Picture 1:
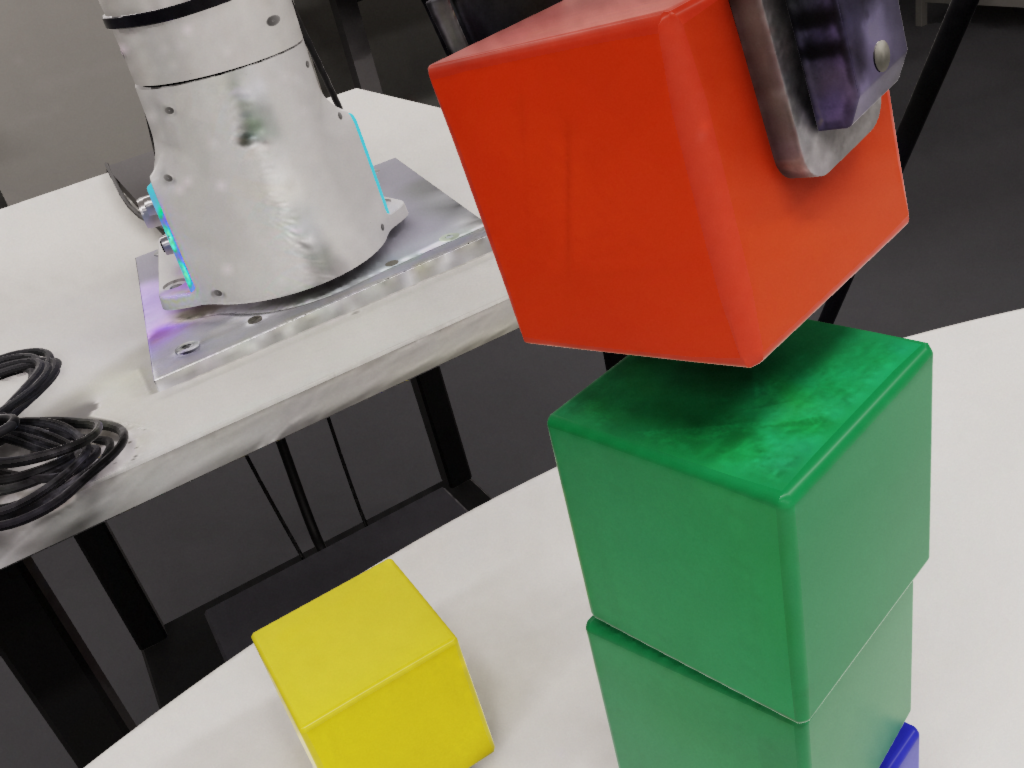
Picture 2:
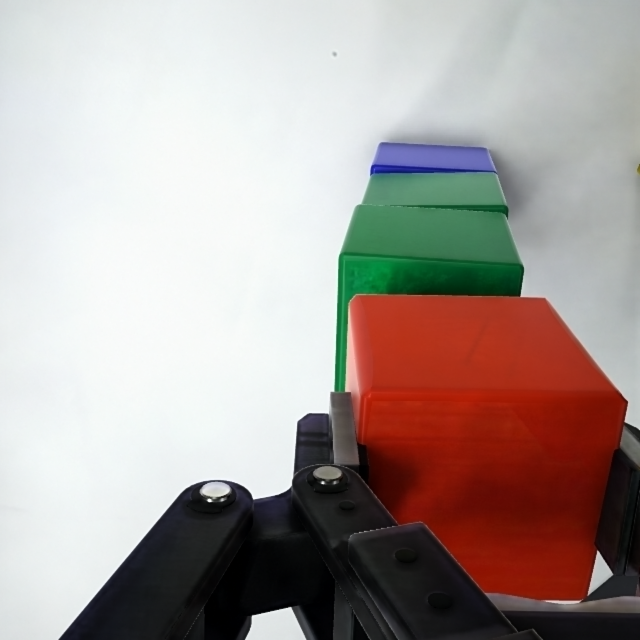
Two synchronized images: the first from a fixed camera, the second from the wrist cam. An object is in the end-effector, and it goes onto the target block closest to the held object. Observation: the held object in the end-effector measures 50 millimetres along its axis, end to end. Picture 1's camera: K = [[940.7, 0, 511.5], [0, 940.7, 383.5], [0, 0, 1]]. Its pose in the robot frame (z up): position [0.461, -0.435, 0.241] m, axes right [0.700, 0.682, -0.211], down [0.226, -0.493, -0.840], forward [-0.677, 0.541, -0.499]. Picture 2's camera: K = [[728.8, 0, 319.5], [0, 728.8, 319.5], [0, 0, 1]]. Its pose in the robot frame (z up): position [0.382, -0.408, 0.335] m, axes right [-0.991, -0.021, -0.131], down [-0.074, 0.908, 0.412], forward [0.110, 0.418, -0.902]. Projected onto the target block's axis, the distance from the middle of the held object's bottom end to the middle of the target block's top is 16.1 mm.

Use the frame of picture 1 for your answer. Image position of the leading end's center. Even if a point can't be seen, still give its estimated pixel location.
[711, 286]
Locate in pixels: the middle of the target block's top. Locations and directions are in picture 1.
[734, 379]
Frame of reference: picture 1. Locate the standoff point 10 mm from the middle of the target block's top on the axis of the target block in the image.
[728, 330]
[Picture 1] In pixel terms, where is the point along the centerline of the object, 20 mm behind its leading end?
[682, 177]
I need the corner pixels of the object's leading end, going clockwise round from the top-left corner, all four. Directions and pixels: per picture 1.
[518, 346], [680, 227], [916, 222], [757, 373]
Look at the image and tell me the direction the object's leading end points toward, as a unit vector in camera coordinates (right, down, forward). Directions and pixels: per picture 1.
[0.33, 0.85, 0.42]
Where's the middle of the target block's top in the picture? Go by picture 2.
[423, 343]
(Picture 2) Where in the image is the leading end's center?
[441, 383]
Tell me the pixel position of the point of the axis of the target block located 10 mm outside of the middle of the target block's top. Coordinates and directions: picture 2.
[423, 360]
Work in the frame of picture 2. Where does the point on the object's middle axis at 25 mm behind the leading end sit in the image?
[459, 435]
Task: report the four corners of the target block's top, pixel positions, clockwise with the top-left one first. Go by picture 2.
[338, 253], [526, 265], [502, 427], [333, 412]
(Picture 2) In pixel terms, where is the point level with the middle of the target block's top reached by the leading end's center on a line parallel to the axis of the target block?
[440, 354]
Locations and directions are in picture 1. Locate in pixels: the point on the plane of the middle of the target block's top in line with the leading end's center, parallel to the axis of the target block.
[720, 365]
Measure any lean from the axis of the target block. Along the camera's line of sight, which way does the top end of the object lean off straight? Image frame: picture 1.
Away from the camera
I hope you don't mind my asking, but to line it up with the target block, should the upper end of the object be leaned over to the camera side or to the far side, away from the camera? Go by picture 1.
Camera side
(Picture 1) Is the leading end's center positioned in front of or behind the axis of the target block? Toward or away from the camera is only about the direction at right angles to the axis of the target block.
behind
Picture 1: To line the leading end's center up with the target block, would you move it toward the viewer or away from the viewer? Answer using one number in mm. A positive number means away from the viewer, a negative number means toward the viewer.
-5.3
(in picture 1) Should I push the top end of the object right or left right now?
Right
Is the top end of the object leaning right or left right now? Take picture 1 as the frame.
Left
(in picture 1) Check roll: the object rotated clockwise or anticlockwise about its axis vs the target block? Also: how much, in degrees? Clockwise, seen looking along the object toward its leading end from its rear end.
0 deg
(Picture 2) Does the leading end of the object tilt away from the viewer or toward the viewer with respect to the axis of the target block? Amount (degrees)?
away, 1 deg
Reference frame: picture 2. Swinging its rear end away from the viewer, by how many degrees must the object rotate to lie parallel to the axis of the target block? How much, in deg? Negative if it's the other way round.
1
